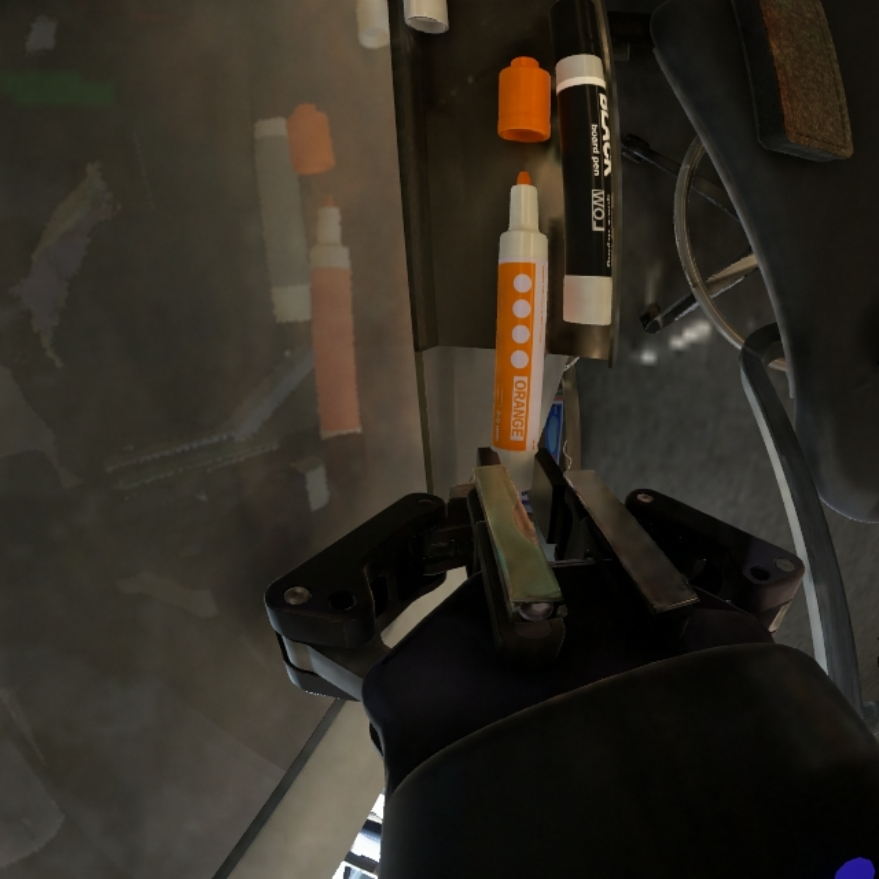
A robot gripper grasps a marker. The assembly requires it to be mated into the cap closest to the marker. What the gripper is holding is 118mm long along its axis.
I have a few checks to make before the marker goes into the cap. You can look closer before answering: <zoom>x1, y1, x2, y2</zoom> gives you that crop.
<zoom>440, 80, 610, 250</zoom>
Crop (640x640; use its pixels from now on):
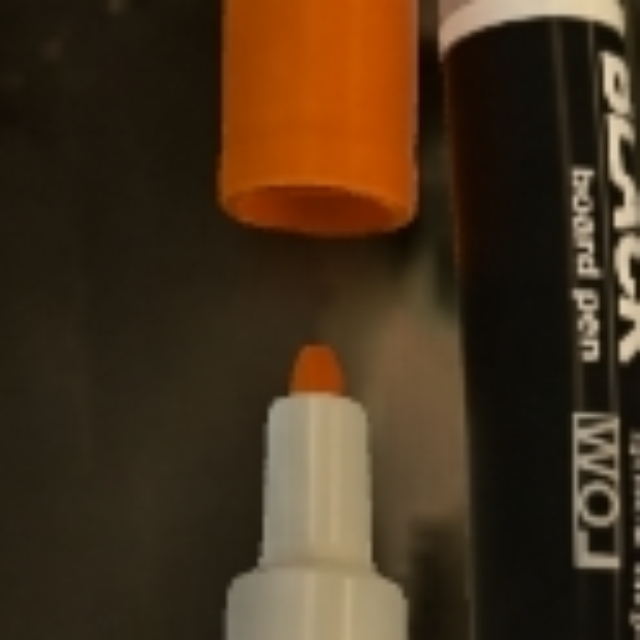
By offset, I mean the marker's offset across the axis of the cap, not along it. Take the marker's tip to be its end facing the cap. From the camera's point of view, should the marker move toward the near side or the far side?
Toward the near side.
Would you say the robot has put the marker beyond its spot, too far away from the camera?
Yes
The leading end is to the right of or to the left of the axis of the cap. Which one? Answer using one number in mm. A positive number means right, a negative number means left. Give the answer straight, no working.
0
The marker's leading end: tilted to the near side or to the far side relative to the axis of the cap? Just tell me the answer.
Far side
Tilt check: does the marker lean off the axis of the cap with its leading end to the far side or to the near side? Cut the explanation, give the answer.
Far side
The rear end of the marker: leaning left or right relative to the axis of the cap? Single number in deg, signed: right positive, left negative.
+2
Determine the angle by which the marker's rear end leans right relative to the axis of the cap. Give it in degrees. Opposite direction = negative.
+2
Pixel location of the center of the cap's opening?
(316, 211)
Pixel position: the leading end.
(317, 348)
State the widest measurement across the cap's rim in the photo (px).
151
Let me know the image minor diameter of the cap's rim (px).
39
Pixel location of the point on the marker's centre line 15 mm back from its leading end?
(317, 490)
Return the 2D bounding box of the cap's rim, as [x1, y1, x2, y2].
[241, 190, 391, 230]
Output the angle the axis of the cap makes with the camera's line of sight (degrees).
74
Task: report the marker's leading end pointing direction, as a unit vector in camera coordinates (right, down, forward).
[0.03, -0.97, -0.24]
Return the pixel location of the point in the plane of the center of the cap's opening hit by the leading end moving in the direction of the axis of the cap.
(321, 230)
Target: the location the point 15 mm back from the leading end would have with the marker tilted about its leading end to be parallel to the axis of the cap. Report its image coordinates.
(311, 495)
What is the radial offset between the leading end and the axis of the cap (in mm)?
7
